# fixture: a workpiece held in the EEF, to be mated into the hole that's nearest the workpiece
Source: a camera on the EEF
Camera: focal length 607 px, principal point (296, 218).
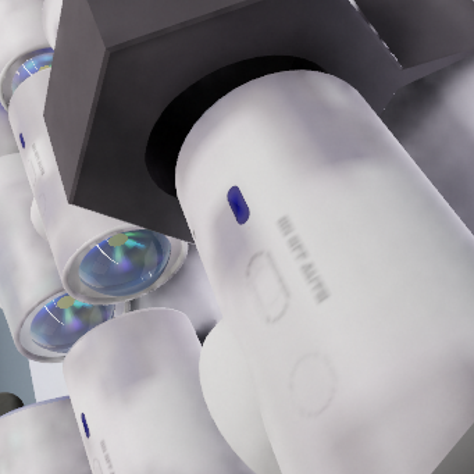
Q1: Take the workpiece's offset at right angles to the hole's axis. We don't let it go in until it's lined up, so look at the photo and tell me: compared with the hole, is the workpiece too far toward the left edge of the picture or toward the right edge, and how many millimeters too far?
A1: Toward the right edge, 3.8 mm
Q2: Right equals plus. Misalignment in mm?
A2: 3.8 mm
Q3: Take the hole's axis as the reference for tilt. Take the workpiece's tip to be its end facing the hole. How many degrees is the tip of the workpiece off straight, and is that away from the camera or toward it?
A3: 11°, away from the camera
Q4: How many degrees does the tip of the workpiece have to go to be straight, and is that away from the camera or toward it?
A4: 11°, toward the camera
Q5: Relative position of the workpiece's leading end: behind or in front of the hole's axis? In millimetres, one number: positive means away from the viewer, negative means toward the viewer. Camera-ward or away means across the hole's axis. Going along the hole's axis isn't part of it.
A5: -0.2
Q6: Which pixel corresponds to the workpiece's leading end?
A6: (276, 159)
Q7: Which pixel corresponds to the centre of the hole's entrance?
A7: (246, 137)
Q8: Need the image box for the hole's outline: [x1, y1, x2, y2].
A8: [145, 55, 339, 203]
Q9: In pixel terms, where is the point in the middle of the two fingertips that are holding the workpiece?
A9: (456, 462)
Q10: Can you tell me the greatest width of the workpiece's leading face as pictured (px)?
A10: 209 px
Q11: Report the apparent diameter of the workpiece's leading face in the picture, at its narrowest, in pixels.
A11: 149 px
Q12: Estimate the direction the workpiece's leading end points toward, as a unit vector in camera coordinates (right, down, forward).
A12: [-0.37, -0.68, 0.64]
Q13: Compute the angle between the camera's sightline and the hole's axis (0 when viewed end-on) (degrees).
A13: 52°
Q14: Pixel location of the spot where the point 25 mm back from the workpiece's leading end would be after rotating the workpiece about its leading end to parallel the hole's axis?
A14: (322, 246)
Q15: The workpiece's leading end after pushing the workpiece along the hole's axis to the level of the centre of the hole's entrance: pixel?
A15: (260, 129)
